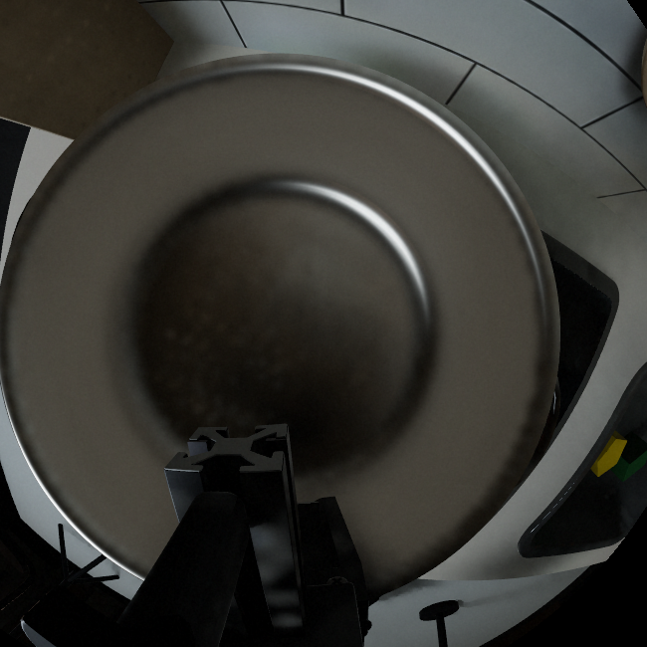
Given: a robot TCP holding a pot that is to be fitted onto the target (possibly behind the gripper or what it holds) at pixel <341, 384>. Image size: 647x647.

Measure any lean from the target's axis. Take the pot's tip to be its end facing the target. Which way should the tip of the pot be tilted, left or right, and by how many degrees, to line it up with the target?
Right, 4 degrees

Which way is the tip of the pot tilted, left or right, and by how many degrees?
Left, 4 degrees

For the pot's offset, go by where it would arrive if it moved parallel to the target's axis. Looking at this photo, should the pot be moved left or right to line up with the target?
It should be moved right.

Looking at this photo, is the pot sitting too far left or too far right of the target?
It's sitting too far left.

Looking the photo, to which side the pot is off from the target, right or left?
Left

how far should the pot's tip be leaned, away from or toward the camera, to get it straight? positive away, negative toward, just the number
-17°

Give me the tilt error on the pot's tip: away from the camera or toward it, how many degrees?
Away from the camera, 17°

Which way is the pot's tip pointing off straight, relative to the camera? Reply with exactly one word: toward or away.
away

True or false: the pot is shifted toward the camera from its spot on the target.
True
